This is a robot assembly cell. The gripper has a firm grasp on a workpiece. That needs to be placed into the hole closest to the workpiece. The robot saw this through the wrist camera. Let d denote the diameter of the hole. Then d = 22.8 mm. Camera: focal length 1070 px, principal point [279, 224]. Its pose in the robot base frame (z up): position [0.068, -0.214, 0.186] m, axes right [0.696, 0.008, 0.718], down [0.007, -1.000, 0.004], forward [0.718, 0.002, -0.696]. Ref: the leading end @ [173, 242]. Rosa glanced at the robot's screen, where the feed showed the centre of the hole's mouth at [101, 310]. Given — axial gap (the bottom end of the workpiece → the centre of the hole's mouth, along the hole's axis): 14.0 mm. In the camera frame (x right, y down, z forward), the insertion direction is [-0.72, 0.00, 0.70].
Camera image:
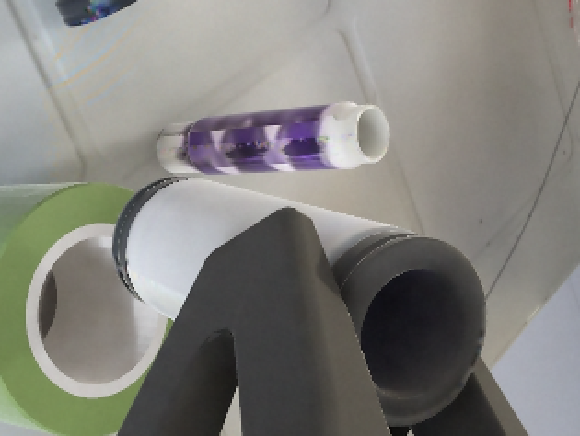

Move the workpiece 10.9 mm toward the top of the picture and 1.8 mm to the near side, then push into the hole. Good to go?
Not yet. That move goes the wrong way. Tilt the workpiece's back end 9 degrees toward the top of the picture and 14 degrees to the far side, pivoting on its leading end. Move the workpiece 10.9 mm toward the bottom of the picture and 1.8 mm to the near side. Then push it straight in.

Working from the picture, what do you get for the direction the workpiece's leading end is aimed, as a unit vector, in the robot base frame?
[0.25, 0.15, -0.96]

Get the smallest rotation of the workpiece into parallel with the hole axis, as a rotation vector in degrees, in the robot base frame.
[-9, 14, 0]

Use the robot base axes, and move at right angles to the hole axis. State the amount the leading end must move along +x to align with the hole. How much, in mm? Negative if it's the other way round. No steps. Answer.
-2.6
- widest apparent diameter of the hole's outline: 149 px
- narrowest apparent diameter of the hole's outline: 120 px
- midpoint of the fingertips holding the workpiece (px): [326, 268]
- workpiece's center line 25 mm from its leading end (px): [258, 274]
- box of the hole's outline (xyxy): [37, 236, 158, 384]
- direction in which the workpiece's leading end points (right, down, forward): [-0.52, -0.15, 0.84]
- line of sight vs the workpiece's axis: 27 degrees
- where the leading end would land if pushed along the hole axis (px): [115, 240]
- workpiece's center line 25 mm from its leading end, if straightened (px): [298, 245]
